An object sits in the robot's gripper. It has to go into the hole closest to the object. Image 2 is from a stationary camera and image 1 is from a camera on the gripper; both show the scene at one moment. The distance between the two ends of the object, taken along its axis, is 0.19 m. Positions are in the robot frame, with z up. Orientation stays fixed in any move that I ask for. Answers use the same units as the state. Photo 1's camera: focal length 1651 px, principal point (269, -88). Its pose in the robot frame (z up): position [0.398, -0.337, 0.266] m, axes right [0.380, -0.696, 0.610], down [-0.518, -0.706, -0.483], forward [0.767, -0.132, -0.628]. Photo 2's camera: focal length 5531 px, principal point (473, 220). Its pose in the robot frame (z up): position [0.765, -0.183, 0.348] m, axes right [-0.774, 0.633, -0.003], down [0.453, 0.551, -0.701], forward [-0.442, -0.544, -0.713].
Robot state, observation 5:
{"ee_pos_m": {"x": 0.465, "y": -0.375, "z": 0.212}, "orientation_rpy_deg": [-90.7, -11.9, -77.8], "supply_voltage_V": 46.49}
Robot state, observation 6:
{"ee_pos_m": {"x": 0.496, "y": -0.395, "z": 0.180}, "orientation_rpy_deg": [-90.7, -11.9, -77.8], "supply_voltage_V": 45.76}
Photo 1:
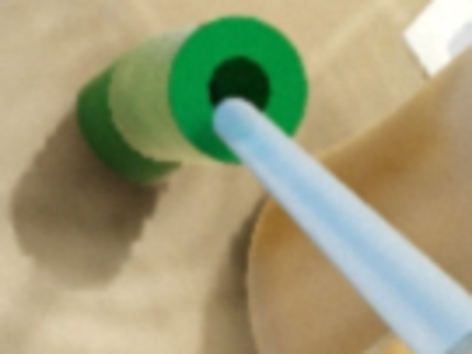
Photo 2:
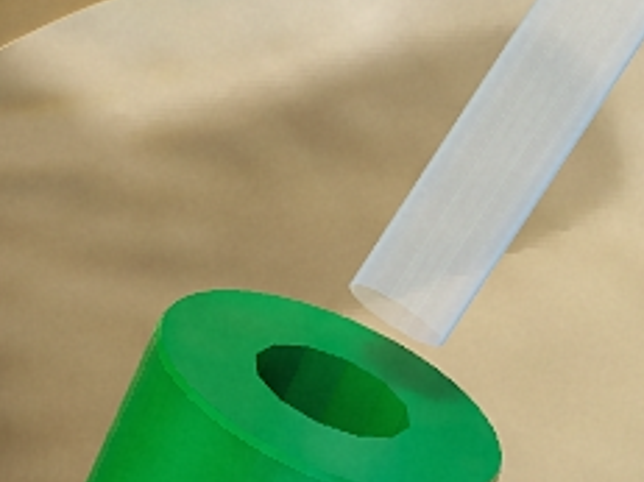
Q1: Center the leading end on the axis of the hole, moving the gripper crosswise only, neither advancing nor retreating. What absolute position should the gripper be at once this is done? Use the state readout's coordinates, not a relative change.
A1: {"x": 0.501, "y": -0.393, "z": 0.183}
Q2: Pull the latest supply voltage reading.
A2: 45.76 V
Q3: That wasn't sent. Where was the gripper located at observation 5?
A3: {"x": 0.465, "y": -0.375, "z": 0.212}
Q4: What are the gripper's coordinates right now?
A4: {"x": 0.496, "y": -0.395, "z": 0.180}
